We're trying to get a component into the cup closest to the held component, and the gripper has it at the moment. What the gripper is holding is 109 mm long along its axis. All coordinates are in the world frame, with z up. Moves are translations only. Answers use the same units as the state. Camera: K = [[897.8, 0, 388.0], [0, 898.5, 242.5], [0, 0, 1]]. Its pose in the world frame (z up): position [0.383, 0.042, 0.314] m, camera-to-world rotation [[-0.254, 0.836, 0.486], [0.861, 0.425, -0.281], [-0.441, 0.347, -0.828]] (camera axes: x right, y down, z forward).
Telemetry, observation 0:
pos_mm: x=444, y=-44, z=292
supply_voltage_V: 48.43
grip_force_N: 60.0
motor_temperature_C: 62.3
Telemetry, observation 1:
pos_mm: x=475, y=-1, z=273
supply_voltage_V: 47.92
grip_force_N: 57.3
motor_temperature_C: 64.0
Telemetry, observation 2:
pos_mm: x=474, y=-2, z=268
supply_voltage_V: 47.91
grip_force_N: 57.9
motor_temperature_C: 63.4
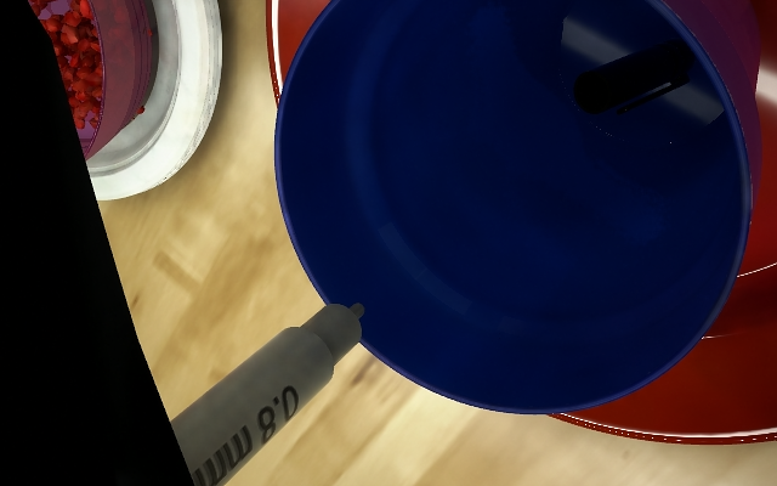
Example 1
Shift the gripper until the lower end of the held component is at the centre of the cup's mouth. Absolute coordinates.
x=449, y=10, z=255
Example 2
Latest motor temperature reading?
63.4 C
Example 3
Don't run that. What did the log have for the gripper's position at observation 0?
x=444, y=-44, z=292
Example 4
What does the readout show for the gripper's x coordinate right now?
474 mm
